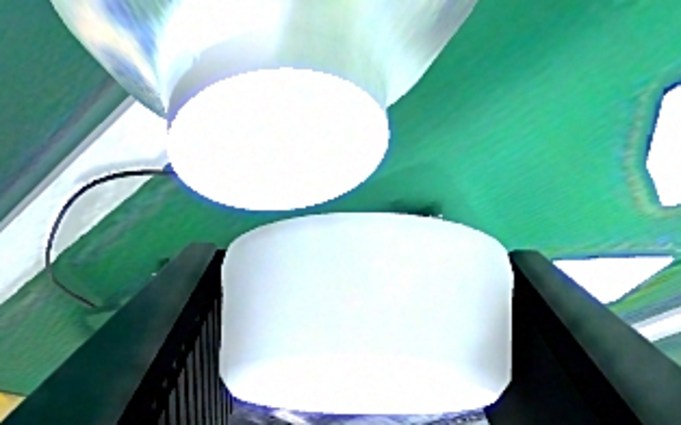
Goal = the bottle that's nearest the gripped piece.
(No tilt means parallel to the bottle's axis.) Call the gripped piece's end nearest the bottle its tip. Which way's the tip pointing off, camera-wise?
Toward the camera.

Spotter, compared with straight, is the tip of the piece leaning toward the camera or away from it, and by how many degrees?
Toward the camera, 11°

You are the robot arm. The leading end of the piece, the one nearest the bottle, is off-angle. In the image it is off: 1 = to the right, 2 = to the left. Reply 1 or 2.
1

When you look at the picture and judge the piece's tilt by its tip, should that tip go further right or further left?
The tip should go further left.
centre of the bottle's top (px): x=278, y=148
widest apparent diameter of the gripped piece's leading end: 287 px
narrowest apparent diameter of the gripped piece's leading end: 90 px
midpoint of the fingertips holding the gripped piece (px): x=360, y=321
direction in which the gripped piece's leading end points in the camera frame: [0.03, -0.98, 0.19]
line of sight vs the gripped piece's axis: 72°
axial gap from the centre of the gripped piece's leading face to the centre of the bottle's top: 0.0194 m
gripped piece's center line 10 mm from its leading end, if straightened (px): x=375, y=336
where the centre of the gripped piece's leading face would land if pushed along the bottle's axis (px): x=349, y=139
